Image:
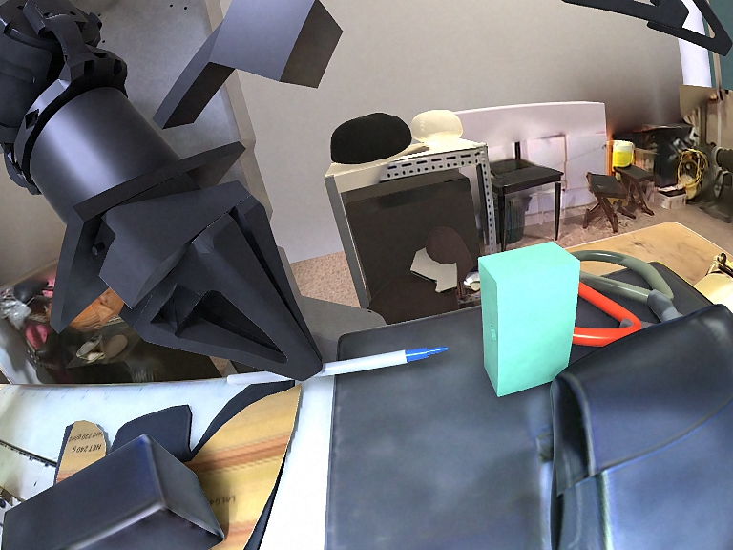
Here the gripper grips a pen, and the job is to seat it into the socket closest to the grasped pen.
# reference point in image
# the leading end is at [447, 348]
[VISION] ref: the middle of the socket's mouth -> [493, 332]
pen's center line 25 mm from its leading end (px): [390, 359]
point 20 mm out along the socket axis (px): [449, 343]
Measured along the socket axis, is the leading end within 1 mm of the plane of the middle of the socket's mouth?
no
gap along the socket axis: 21.5 mm
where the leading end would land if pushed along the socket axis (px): [495, 336]
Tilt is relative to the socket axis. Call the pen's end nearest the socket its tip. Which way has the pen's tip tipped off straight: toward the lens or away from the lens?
Toward the lens, by 8°.
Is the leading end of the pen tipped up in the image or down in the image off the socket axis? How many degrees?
1° down
